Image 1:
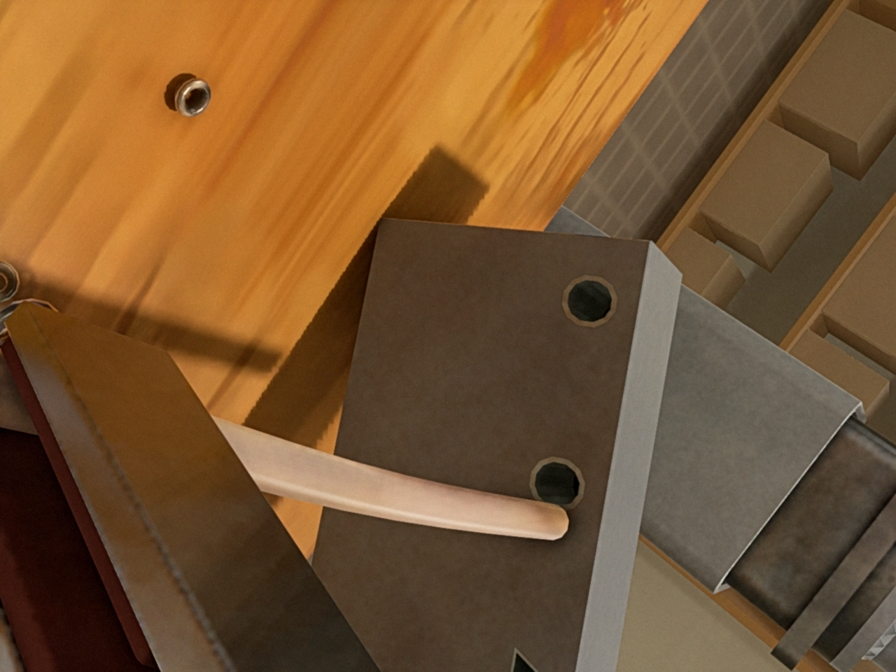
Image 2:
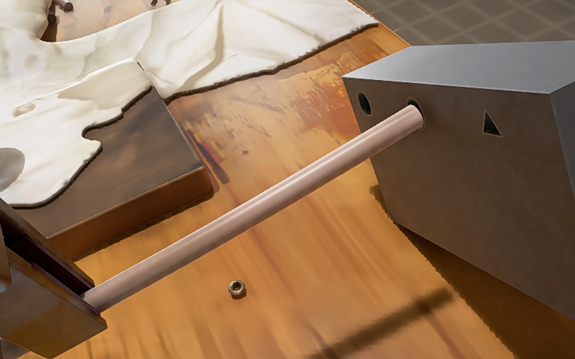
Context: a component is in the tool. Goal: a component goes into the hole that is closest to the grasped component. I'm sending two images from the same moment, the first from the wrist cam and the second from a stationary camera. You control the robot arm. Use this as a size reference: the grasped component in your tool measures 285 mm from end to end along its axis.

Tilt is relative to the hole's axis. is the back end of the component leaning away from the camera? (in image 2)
yes
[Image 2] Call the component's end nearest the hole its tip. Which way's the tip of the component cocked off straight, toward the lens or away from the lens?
Toward
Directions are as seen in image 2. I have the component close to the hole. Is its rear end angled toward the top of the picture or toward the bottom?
Bottom
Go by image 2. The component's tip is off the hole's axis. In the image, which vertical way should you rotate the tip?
Down
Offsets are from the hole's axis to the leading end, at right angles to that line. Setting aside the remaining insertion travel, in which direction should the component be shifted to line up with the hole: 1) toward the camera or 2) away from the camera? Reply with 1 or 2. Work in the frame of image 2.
2
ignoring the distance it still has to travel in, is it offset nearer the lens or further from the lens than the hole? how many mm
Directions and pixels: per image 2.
nearer the lens, 9.1 mm
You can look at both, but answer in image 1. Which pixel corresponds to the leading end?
(552, 521)
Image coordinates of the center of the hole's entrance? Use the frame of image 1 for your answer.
(556, 484)
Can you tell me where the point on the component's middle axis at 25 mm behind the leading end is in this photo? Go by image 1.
(506, 515)
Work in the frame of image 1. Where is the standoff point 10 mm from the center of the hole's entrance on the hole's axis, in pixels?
(543, 483)
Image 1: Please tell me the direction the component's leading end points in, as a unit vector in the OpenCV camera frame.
[0.50, 0.22, 0.84]
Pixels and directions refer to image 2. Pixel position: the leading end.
(417, 114)
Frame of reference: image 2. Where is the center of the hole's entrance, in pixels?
(415, 113)
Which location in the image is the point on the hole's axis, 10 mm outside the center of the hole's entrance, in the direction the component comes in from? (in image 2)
(393, 123)
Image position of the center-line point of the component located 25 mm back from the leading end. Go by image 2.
(360, 147)
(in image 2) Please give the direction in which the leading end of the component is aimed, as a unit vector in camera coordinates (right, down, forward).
[0.86, -0.49, 0.13]
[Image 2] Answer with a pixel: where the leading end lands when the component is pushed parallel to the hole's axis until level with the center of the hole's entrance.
(426, 110)
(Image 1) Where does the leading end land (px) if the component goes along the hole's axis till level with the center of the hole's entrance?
(557, 521)
